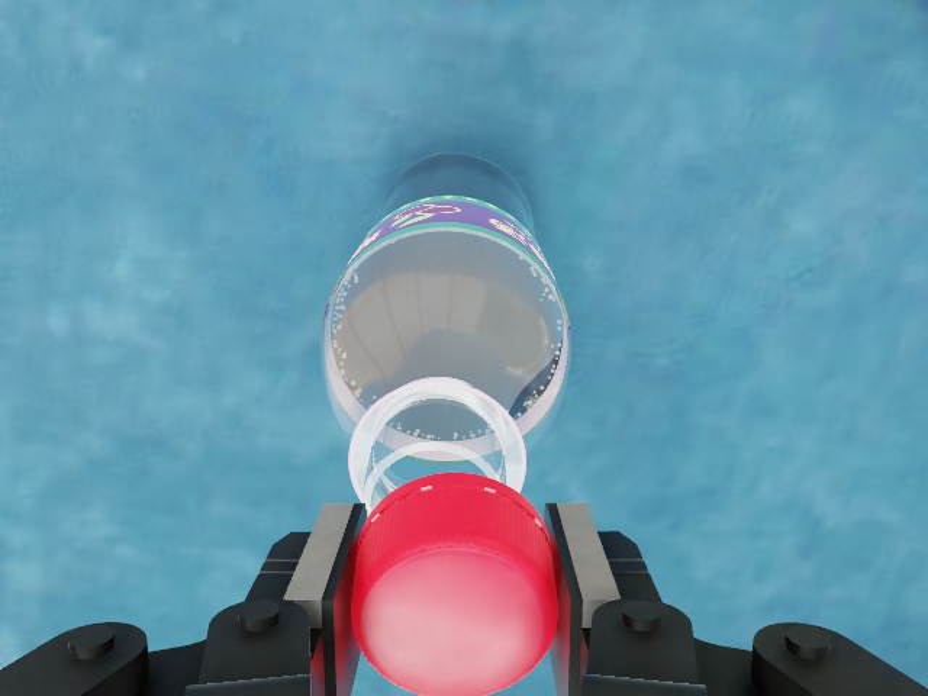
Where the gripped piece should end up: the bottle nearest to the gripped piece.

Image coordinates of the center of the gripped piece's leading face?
(454, 554)
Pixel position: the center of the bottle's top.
(434, 508)
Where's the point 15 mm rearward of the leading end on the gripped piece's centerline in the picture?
(454, 617)
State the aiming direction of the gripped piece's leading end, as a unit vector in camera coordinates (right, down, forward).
[-0.01, -0.40, 0.92]
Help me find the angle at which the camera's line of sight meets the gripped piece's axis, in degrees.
36 degrees
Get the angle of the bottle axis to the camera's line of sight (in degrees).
29 degrees
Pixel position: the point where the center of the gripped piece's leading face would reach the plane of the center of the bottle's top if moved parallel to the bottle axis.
(455, 519)
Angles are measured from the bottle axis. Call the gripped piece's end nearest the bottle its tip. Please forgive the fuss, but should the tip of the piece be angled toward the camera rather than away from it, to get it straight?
No
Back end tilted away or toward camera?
away
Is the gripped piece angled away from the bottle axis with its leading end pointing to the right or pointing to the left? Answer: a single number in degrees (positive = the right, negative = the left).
-1
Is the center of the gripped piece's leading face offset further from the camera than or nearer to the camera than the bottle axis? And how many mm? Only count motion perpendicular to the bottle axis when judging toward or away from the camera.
further, 2 mm
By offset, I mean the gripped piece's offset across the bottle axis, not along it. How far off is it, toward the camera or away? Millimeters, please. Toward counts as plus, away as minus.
-2 mm
